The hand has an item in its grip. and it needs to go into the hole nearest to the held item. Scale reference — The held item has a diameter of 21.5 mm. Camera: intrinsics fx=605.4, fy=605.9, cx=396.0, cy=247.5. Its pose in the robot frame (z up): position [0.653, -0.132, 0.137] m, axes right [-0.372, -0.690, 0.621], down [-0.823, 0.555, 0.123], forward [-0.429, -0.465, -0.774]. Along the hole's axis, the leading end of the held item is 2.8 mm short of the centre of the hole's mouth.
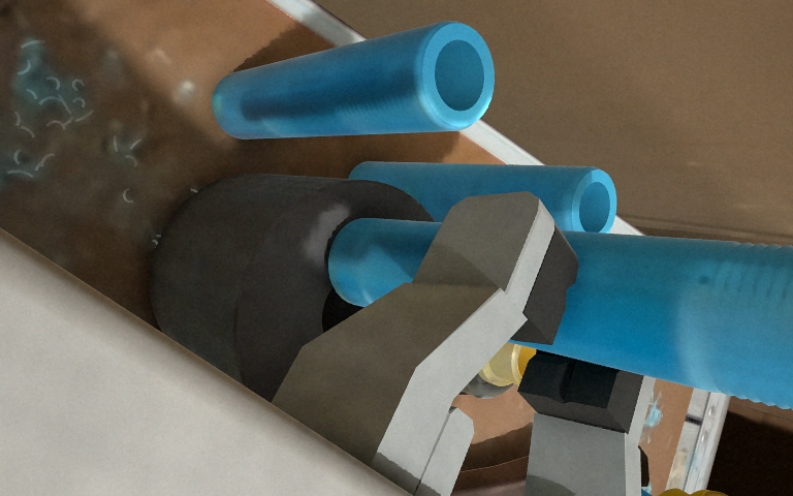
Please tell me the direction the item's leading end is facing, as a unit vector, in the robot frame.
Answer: [-0.02, 0.06, -1.00]
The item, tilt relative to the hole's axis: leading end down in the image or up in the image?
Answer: Down
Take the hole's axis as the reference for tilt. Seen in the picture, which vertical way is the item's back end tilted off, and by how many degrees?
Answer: Up, 3°
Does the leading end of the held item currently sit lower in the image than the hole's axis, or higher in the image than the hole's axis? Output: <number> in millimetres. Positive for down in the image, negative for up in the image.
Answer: -13
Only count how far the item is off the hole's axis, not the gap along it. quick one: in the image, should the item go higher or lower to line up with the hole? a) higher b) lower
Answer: b
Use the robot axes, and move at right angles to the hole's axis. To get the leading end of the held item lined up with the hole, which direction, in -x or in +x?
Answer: -x
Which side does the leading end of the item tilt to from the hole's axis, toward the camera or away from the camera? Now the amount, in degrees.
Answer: Toward, 1°
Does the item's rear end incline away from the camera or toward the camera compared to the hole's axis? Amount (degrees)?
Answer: Away, 1°
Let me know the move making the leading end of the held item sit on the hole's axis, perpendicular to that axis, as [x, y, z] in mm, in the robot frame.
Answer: [-12.5, 5.9, 0.0]
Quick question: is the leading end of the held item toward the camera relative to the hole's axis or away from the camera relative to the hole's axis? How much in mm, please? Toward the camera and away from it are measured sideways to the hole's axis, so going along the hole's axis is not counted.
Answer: Toward, 6 mm
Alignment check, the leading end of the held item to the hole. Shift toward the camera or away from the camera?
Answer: Away
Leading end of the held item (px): (363, 261)
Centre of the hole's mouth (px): (359, 313)
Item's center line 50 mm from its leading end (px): (529, 286)
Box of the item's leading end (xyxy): [327, 217, 396, 304]
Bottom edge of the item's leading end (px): (352, 304)
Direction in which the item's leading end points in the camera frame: [-0.65, -0.08, 0.75]
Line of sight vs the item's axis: 38°
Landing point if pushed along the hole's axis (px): (356, 259)
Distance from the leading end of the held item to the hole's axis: 14 mm
